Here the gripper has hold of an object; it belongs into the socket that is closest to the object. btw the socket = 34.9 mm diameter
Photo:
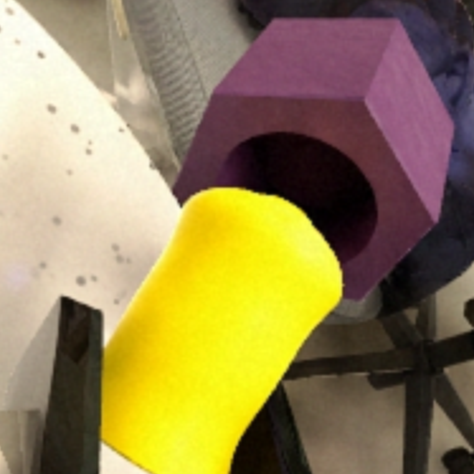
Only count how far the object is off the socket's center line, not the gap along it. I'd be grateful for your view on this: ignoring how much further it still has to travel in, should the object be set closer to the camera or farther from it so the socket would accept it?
farther

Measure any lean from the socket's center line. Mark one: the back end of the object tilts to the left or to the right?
left

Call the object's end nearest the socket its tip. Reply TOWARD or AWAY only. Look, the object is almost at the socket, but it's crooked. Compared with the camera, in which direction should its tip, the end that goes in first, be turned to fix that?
AWAY
